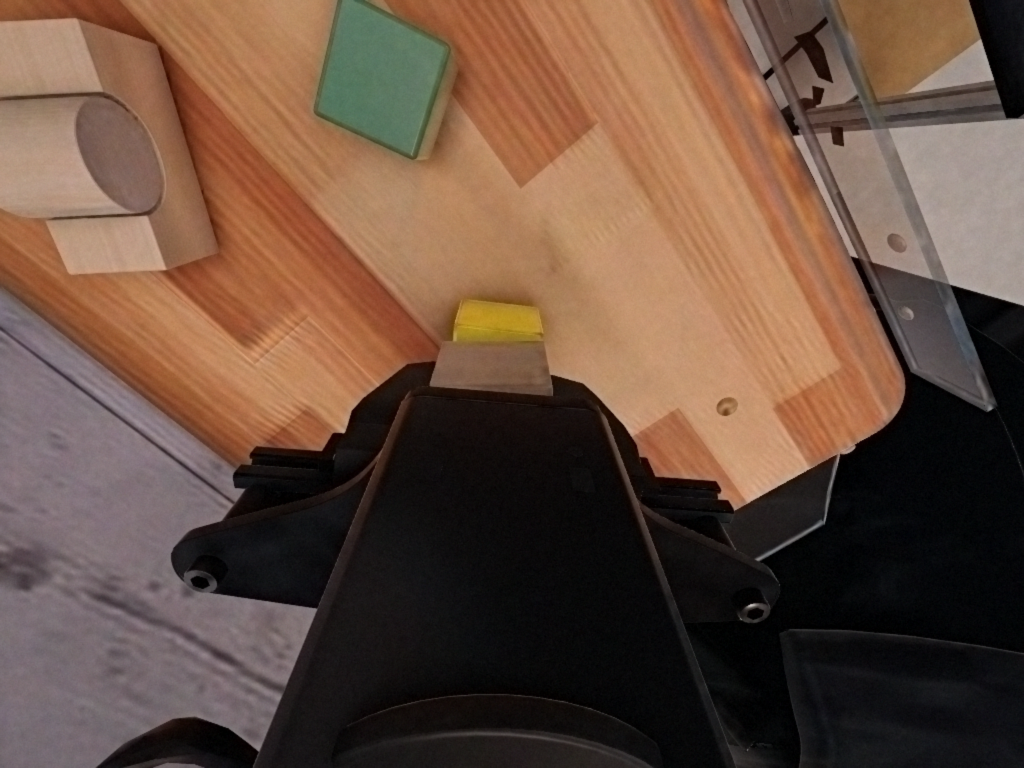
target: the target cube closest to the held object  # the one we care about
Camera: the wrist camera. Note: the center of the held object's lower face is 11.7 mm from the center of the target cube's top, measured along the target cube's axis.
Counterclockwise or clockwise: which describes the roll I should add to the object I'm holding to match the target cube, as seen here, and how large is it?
Clockwise, 7°.
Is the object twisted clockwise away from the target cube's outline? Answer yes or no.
No
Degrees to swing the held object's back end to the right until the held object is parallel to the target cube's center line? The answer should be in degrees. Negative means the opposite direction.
0
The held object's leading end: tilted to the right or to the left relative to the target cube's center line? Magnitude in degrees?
0°
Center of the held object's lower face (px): (494,383)
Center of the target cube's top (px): (494,369)
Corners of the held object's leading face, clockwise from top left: (442,340), (544,339), (541,423), (448,424)
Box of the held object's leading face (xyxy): [442, 339, 544, 424]
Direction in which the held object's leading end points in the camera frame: [-0.01, -0.46, 0.89]
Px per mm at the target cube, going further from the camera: 2.8
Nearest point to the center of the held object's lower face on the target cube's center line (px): (494,385)
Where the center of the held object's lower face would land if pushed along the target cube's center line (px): (494,368)
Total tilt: 1°
